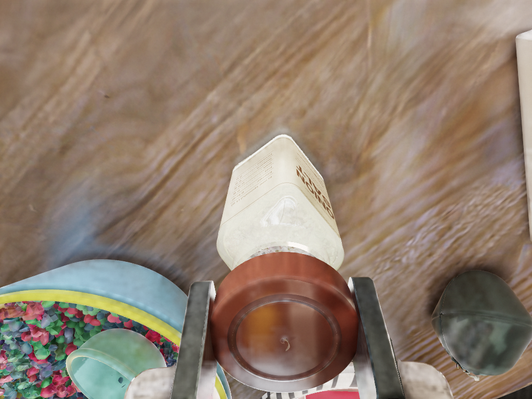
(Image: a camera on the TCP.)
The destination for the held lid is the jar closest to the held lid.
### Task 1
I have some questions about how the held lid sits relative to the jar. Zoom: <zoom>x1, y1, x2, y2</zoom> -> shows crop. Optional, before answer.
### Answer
<zoom>150, 140, 380, 370</zoom>
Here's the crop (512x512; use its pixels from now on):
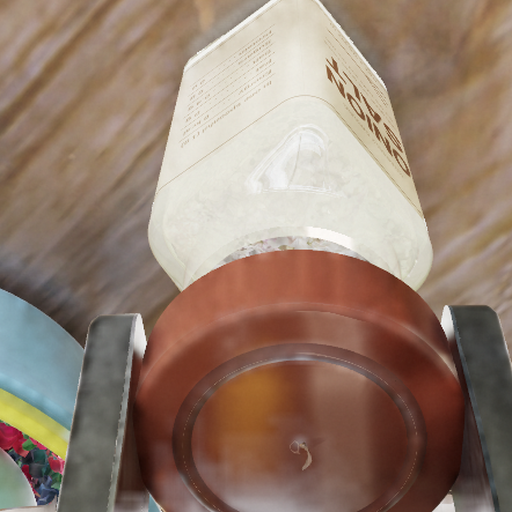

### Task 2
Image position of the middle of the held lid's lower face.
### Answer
[296, 381]

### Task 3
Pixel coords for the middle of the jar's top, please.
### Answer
[293, 322]

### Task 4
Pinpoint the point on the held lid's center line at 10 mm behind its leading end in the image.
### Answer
[298, 432]

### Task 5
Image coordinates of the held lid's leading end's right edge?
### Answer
[455, 377]

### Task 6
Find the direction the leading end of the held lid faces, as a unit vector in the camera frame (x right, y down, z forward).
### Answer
[0.01, -0.43, 0.90]

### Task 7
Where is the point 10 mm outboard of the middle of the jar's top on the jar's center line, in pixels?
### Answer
[295, 362]

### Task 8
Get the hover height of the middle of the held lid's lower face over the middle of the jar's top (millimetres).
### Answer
21.2

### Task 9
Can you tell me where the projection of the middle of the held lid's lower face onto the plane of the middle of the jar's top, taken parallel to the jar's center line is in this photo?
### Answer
[293, 291]

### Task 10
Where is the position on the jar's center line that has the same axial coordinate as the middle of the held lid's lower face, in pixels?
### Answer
[297, 414]

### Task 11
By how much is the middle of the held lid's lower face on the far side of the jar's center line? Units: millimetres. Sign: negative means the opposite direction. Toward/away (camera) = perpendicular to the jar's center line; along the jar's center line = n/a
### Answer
-6.3

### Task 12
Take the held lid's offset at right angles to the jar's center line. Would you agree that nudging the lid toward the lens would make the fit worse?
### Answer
Yes

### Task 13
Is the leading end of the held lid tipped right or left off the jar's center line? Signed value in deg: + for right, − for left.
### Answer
0

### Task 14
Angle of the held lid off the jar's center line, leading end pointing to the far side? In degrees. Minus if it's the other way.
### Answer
1

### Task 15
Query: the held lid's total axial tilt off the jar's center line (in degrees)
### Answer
1

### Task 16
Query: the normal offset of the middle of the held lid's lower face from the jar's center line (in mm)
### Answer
6.3
